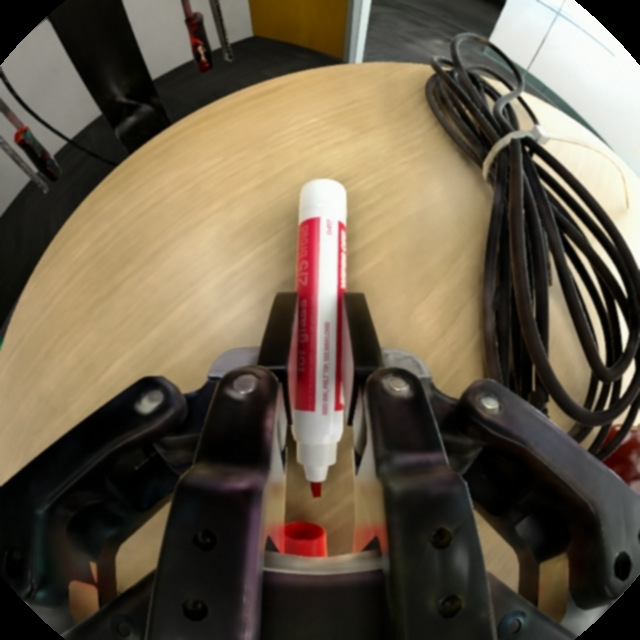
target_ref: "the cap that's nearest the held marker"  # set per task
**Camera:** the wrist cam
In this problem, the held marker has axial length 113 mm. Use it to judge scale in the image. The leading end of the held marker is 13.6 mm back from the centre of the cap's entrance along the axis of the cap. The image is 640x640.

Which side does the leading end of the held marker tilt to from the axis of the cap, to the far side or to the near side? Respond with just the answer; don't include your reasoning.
far side
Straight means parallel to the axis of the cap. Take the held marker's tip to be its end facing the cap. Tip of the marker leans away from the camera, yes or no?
Yes
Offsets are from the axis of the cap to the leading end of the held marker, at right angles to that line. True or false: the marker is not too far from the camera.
False
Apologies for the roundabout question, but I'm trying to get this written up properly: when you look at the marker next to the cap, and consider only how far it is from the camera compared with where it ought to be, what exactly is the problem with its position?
It's too far from the camera
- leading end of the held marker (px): x=316, y=496
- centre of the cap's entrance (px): x=302, y=531
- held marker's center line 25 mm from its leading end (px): x=317, y=427
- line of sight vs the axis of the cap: 61°
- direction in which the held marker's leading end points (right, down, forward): [-0.02, 0.98, -0.20]
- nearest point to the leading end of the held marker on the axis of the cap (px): x=303, y=497
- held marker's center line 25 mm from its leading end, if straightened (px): x=318, y=426
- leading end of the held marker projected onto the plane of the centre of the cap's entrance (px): x=315, y=529
